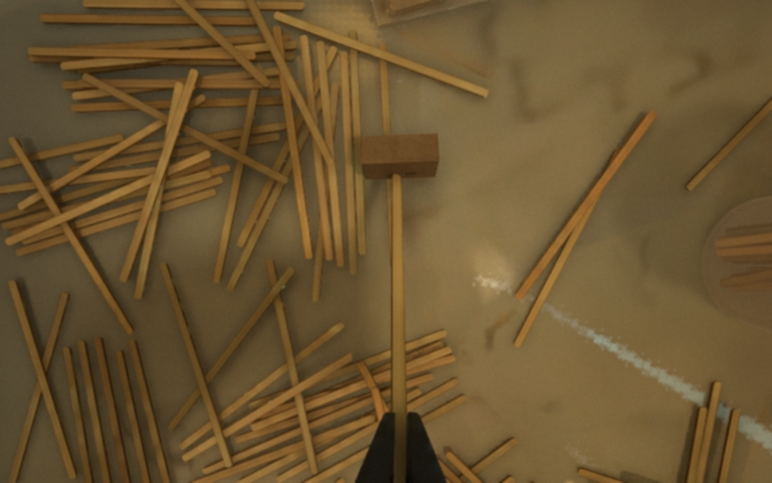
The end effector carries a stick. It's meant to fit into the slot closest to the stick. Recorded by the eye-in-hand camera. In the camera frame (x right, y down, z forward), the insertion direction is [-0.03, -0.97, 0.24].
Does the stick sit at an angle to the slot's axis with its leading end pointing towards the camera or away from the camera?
Away

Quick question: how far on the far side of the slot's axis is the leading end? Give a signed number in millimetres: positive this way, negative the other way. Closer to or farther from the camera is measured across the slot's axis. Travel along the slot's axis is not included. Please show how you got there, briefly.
Leading end at (396, 175), slot at (410, 173)
Gap along the axis ≈ 2.7 mm
Pushed straight in, it lands at (396, 170)
Its miss has a component of 3.8 px towards the camera
Scale that way ≈ 0.82 px/mm
Offset = 3.8 / 0.82 = 4.6 mm
Answer: -4.6

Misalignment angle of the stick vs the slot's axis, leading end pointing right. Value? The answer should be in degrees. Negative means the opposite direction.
0

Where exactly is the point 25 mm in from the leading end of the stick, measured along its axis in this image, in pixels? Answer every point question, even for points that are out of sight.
(396, 210)

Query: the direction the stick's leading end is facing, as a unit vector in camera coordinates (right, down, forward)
[0.01, -0.78, 0.63]

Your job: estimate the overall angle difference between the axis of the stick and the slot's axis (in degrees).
25
